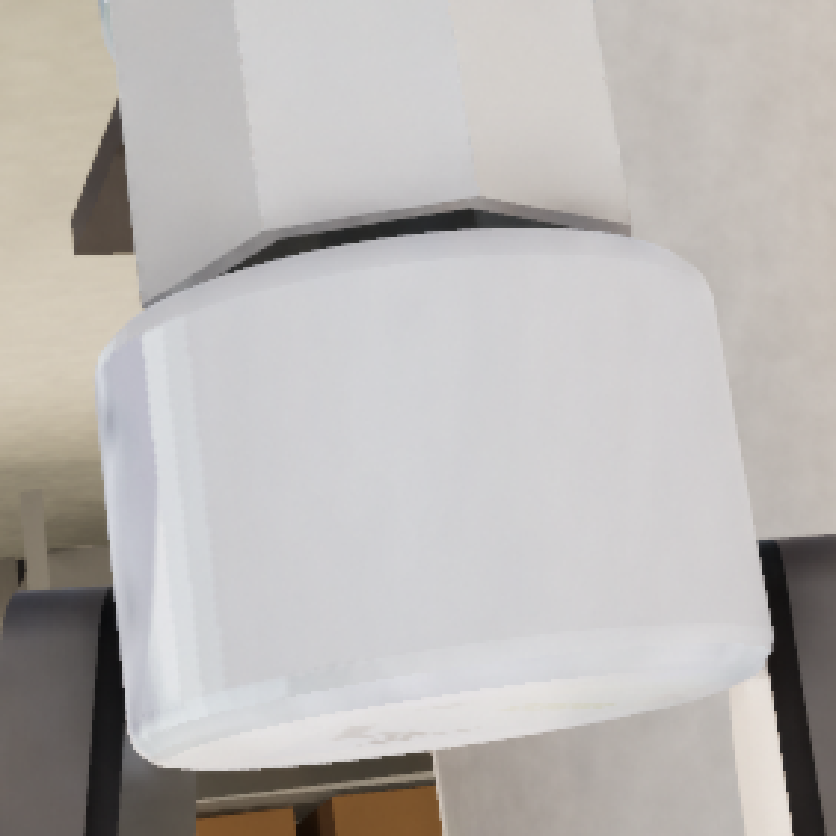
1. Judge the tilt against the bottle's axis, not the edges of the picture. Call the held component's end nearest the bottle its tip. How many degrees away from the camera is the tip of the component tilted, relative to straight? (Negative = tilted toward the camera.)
-3°
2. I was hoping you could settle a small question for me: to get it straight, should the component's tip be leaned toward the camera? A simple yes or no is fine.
No
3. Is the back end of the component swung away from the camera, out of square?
Yes
